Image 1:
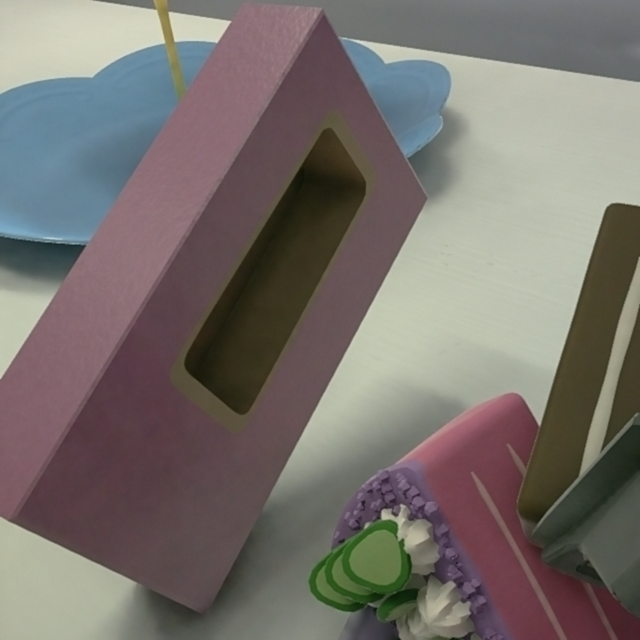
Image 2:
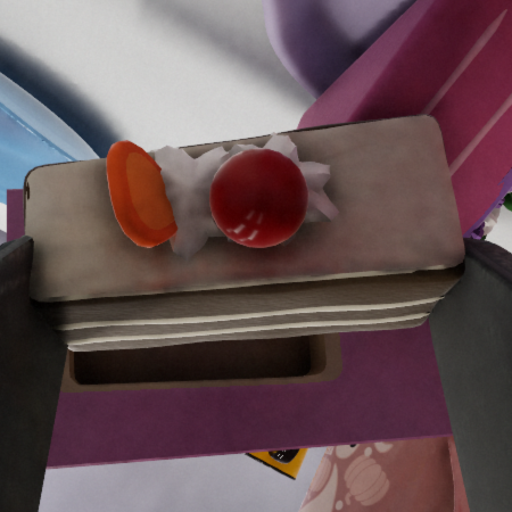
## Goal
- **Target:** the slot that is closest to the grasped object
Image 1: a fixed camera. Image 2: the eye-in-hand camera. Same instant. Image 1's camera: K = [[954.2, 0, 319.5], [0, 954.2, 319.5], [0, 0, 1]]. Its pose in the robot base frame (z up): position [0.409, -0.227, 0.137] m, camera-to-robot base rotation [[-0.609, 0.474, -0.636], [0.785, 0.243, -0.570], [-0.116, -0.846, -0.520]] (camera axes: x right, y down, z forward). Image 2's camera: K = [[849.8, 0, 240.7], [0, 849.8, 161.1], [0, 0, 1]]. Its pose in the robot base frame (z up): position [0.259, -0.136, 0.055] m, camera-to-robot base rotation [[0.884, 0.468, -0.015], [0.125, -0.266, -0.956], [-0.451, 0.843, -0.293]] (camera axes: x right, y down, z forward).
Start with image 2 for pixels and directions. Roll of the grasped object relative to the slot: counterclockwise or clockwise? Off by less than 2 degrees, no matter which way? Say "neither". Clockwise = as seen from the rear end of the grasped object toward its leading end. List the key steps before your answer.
Across its leading end, its midline runs from (66, 290) to (409, 257)
Matched to the slot, that would run from (66, 286) to (410, 261)
So it's rolled about 1° counterclockwise
Answer: neither
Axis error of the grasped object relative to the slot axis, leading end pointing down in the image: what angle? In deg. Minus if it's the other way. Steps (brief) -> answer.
Leading end at (239, 273)
50 mm back along its center line: (240, 169)
If it were straight, that would be at (286, 220)
The difference has a component of 50.8 px up in the image
At about 7.4 px/mm, that's 50.8 / 7.4 = 6.9 mm
Its rear end leans asin(6.9 / 50) = 8° that way, so its leading end points down in the image
Answer: +8
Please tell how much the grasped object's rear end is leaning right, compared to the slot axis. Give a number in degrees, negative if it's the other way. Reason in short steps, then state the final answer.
Leading end at (239, 273)
50 mm back along its center line: (240, 169)
If it were straight, that would be at (286, 220)
The difference has a component of 44.3 px left
At about 7.52 px/mm, that's 44.3 / 7.52 = 5.9 mm
Its rear end leans asin(5.9 / 50) = 7° that way, so its leading end points right
Answer: -7
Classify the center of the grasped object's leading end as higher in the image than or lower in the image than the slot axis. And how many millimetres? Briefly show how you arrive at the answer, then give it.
Leading end at (239, 273), slot at (198, 327)
Gap along the axis ≈ 70.4 mm
Pushed straight in, it lands at (207, 310)
Its miss has a component of 16.4 px up in the image
Scale that way ≈ 3.82 px/mm
Offset = 16.4 / 3.82 = 4.3 mm
Answer: 4.3 mm higher
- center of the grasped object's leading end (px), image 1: (564, 368)
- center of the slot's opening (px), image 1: (283, 269)
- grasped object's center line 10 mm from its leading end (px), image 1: (616, 381)
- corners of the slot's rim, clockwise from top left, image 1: (325, 116), (371, 190), (244, 420), (179, 365)
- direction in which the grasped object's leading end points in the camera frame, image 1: [-0.88, -0.22, 0.42]
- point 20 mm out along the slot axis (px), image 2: (204, 320)
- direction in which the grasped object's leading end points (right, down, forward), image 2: [-0.01, 0.40, 0.92]
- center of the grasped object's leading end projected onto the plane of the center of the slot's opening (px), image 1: (286, 287)
